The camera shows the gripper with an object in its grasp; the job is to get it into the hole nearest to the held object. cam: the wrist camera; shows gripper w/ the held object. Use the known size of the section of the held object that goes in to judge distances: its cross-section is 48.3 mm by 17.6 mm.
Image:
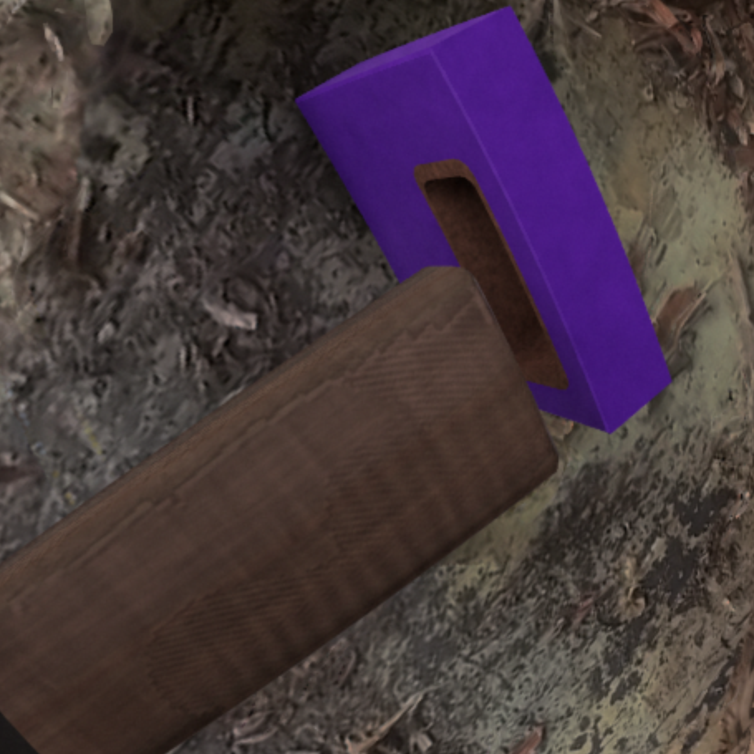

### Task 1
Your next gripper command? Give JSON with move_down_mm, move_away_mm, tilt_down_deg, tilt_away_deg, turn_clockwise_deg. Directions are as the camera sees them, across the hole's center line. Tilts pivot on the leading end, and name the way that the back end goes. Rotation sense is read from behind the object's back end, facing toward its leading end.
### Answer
{"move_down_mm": -16.0, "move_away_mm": 18.3, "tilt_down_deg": 1, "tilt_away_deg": -1, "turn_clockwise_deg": 2}

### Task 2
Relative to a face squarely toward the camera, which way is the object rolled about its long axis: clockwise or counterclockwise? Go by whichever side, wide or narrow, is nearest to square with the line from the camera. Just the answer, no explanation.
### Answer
clockwise

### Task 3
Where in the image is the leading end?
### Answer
[502, 364]

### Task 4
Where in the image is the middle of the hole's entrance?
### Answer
[493, 277]

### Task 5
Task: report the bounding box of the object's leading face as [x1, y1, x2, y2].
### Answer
[432, 262, 567, 467]

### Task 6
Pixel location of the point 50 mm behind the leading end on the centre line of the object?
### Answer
[301, 507]

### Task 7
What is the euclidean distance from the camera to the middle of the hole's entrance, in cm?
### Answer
19.9 cm

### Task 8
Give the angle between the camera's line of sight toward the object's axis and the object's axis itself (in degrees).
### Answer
66°

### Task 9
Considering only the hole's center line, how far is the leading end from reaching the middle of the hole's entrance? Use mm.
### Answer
19.9 mm

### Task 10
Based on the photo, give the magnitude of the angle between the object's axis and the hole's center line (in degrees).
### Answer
2°
